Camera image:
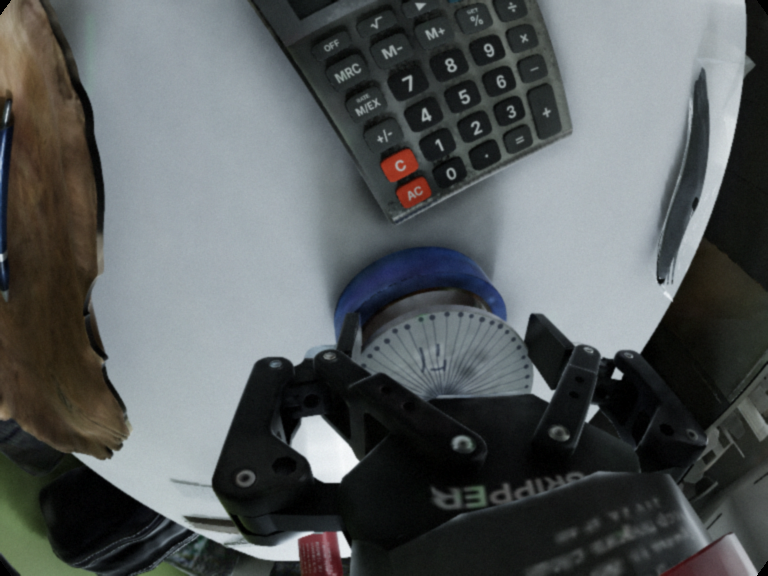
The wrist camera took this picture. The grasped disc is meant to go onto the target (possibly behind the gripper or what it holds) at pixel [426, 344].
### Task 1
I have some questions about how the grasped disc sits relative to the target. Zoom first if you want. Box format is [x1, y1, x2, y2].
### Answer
[270, 220, 560, 510]
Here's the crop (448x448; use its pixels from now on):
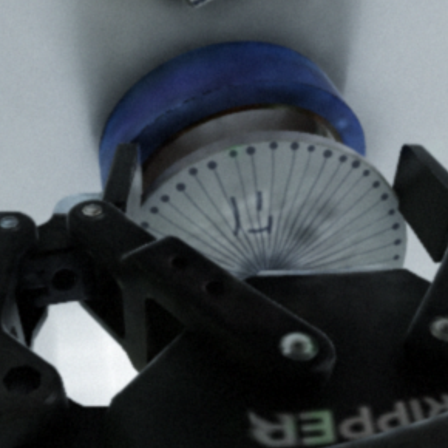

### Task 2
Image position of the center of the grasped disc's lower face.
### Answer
[263, 263]

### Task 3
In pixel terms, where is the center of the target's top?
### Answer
[242, 192]

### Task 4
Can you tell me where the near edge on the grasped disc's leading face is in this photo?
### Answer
[221, 138]

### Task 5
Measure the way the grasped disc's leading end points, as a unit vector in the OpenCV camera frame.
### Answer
[0.00, -0.33, 0.94]

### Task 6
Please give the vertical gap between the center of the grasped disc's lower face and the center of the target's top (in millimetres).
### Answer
20.8

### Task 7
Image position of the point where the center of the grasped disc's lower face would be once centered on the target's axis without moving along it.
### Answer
[259, 237]

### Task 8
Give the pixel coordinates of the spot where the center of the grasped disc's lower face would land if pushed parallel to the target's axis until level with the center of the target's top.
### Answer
[247, 219]

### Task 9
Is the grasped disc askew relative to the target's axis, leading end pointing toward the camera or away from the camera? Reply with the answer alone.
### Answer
away

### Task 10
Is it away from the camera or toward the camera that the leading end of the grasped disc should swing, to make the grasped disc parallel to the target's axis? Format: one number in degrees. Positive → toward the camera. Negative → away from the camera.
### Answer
20

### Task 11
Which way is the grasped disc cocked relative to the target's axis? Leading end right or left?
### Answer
right

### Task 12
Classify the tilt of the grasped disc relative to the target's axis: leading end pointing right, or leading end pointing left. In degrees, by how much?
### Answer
4° right

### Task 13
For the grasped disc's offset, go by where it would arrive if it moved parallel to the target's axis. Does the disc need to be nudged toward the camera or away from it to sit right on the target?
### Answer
Toward it
